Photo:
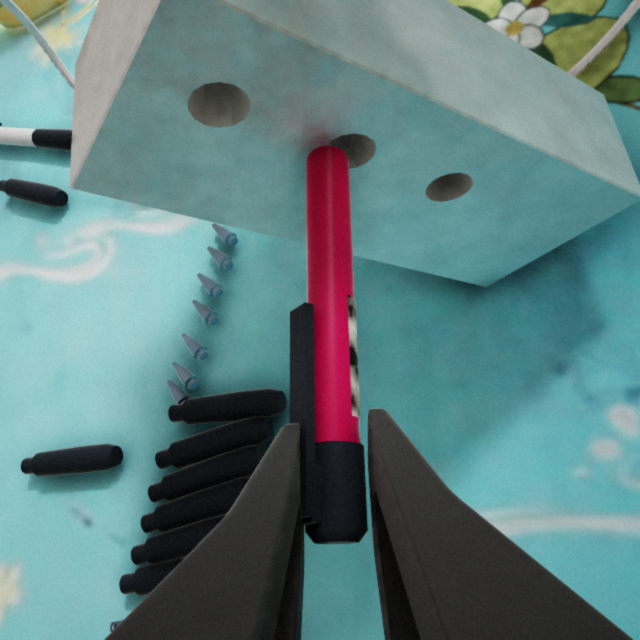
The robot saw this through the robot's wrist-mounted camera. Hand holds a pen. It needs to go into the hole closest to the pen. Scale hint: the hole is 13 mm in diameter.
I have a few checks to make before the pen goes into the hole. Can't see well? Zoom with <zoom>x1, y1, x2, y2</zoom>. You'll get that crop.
<zoom>210, 90, 430, 310</zoom>
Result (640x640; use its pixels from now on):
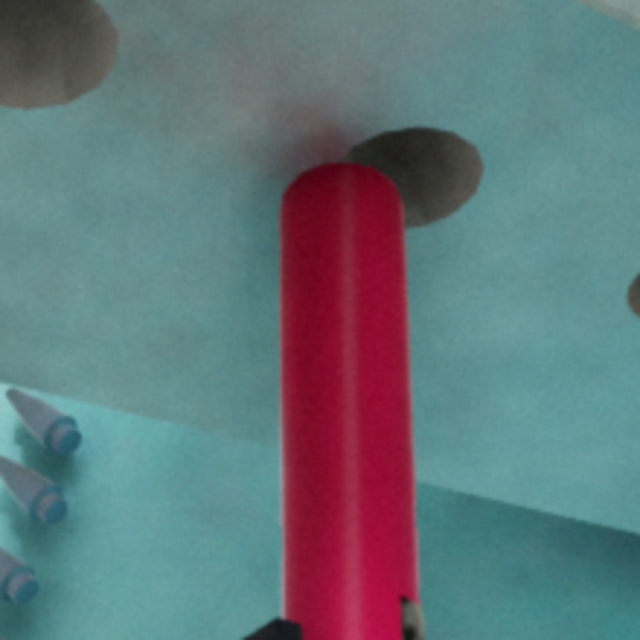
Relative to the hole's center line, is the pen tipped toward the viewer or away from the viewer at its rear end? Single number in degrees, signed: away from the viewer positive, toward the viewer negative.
-1.1
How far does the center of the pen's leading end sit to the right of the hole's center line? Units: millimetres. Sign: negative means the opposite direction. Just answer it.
-5.4
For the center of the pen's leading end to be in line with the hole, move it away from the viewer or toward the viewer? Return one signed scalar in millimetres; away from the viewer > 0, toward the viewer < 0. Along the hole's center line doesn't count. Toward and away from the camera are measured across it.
2.2
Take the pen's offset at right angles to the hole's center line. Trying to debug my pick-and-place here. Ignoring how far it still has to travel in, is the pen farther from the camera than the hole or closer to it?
Closer
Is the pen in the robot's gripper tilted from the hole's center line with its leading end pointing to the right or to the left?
right
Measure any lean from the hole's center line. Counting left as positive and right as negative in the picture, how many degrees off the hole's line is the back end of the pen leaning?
6.1°
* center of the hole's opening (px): [405, 181]
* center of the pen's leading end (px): [340, 199]
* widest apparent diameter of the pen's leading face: 123 px
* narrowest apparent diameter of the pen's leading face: 78 px
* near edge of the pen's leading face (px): [332, 158]
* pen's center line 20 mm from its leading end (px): [346, 414]
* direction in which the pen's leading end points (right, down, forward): [-0.02, -0.92, 0.40]
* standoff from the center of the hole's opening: 2.3 mm
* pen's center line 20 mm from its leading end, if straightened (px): [374, 413]
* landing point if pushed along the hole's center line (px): [337, 176]
